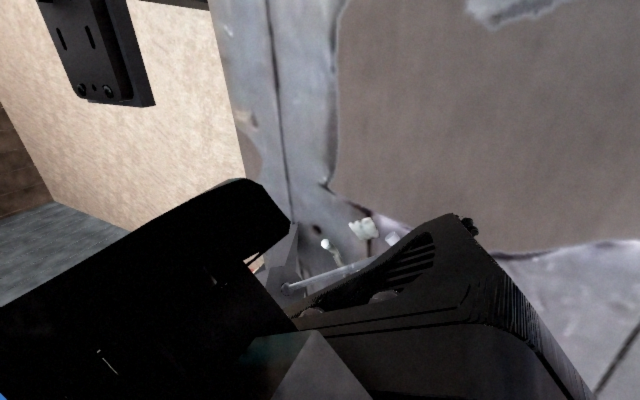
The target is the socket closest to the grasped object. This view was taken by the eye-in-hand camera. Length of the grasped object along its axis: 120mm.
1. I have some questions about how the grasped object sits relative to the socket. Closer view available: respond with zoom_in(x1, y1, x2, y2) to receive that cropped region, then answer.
zoom_in(230, 240, 330, 340)
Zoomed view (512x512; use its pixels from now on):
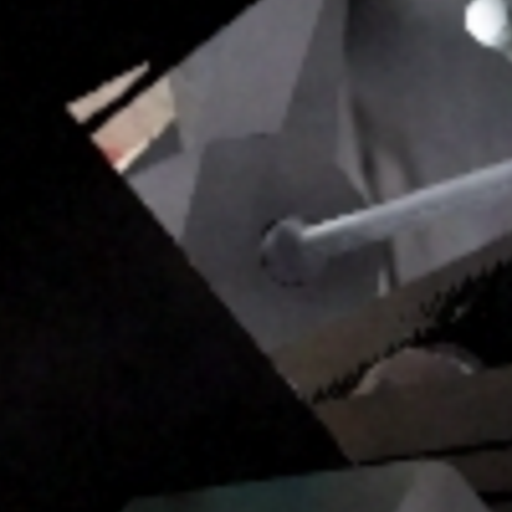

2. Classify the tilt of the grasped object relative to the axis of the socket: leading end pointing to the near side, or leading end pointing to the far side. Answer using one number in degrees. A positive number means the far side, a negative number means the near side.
5.6

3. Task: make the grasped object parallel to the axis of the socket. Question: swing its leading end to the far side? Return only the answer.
No

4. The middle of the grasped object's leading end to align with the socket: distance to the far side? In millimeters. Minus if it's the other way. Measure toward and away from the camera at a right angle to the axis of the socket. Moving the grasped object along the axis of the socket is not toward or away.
0.6

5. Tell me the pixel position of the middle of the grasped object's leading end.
[287, 253]

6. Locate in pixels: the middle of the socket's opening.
[287, 252]

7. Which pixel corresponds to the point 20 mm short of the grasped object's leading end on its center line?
[378, 222]

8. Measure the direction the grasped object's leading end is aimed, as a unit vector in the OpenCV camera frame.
[-0.61, 0.40, 0.69]

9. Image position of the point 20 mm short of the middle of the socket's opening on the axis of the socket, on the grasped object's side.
[388, 213]

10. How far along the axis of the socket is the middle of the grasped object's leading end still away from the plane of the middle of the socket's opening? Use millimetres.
0.8 mm

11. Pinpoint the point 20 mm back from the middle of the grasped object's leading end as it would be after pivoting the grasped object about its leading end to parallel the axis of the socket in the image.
[389, 214]

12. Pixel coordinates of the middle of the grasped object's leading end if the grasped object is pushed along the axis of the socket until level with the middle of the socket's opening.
[283, 255]

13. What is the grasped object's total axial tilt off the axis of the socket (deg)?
5.7
